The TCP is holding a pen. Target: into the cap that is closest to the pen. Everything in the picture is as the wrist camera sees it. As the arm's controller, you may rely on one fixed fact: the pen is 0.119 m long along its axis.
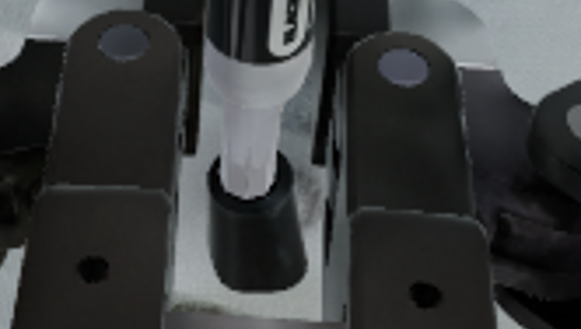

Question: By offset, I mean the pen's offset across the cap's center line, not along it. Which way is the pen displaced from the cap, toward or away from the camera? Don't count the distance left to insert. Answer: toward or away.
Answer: toward
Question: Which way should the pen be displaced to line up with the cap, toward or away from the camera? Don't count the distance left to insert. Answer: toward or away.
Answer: away
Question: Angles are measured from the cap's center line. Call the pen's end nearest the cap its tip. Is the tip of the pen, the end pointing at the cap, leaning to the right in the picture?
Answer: No
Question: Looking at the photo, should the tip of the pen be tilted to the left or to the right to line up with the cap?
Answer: To the right.
